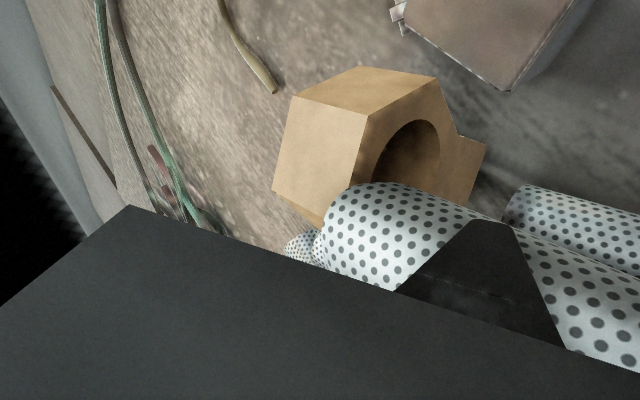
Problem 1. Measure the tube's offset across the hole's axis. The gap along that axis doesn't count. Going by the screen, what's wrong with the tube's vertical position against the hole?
It's low
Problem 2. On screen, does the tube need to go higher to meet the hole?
Yes
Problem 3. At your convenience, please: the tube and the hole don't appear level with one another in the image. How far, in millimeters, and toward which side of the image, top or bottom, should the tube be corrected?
Toward the top, 30 mm
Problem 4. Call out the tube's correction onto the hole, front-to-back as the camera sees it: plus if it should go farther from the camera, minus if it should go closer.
+23 mm
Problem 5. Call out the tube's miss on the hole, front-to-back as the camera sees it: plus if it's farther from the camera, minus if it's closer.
-23 mm
